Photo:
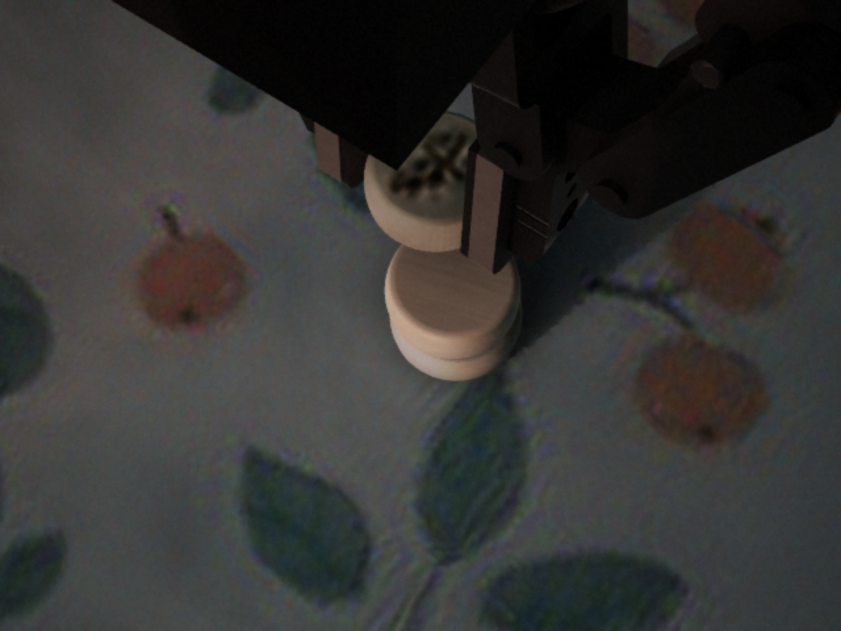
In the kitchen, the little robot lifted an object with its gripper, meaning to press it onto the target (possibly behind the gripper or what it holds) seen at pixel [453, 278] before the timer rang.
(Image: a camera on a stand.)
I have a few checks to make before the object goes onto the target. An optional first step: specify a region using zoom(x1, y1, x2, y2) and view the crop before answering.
zoom(260, 90, 590, 420)
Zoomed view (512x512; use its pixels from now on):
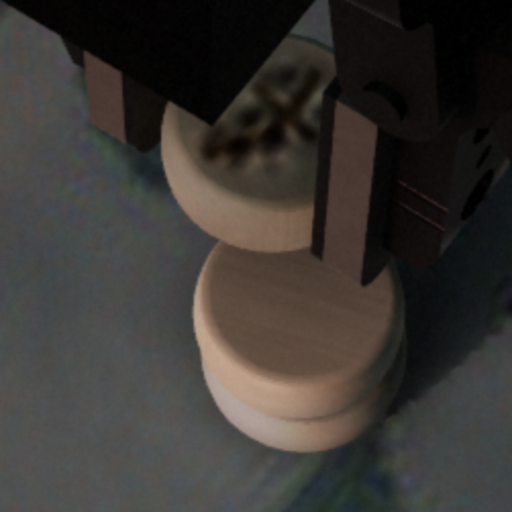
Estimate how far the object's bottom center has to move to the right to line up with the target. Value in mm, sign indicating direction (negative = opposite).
+4
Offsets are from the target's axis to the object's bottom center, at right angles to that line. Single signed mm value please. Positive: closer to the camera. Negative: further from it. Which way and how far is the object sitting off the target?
-9
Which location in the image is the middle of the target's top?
[300, 293]
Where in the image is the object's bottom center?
[270, 164]
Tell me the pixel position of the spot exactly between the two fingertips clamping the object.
[280, 115]
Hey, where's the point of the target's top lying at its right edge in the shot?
[403, 299]
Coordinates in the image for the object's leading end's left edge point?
[164, 158]
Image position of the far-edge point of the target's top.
[305, 202]
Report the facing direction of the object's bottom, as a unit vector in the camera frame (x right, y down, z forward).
[-0.03, 0.47, 0.88]
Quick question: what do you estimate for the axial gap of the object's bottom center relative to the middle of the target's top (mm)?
14
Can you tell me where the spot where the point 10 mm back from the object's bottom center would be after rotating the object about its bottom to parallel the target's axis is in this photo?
[272, 121]
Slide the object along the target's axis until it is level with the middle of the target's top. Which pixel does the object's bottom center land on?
[267, 222]
